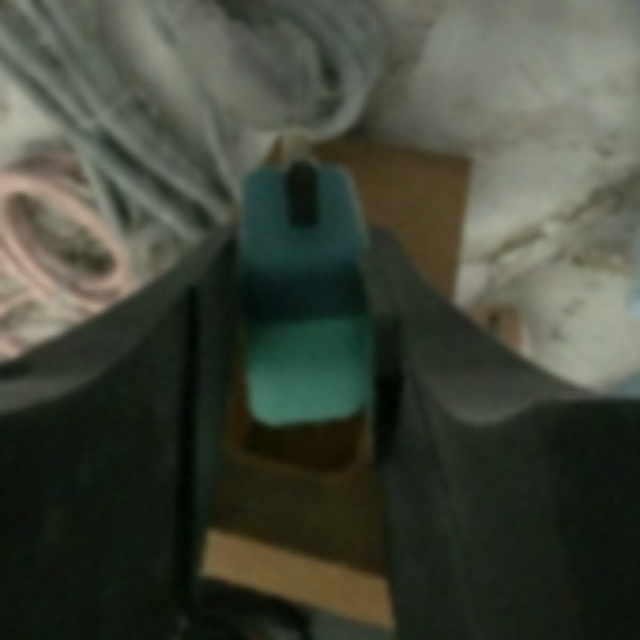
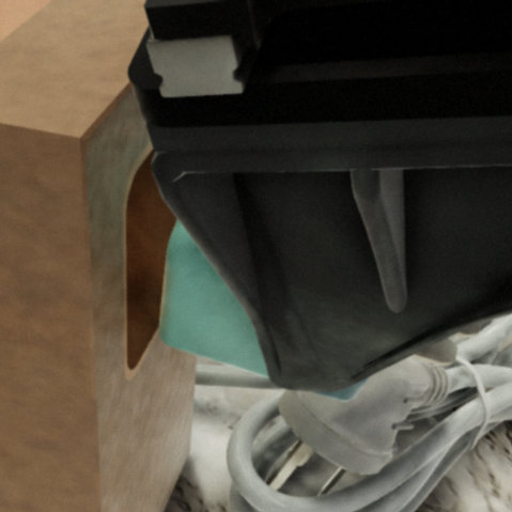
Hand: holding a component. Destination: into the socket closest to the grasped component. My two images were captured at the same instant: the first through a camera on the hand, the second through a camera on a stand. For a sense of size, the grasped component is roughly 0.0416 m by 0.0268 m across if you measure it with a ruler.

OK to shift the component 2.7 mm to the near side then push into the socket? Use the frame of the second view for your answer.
No. Tilt the component's rear end 5° toward the top of the picture and 7° to the near side, pivoting on its leading end. Roll it 21° clockwise, as seen from its rear end. Then make that move, and push it straight in.
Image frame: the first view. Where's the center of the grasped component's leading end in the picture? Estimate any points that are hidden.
(303, 357)
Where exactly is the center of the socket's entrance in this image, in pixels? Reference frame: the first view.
(311, 373)
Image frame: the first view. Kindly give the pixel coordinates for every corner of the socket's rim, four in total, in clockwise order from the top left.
(281, 290), (390, 314), (351, 480), (216, 445)
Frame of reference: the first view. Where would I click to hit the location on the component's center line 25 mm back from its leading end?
(302, 281)
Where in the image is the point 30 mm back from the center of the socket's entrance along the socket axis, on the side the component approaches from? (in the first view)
(312, 297)
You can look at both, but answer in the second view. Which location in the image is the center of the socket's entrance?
(153, 250)
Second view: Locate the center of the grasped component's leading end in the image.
(177, 252)
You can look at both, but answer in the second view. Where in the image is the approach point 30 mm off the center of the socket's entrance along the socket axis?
(295, 280)
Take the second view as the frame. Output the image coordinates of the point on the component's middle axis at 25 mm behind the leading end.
(292, 287)
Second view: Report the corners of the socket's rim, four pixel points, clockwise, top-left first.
(182, 108), (174, 297), (127, 383), (125, 185)
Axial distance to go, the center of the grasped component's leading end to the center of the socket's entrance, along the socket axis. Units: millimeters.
4.4 mm
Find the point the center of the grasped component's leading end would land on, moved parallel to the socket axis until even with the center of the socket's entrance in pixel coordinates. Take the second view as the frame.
(157, 248)
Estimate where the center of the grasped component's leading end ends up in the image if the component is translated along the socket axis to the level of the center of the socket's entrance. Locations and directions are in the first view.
(303, 367)
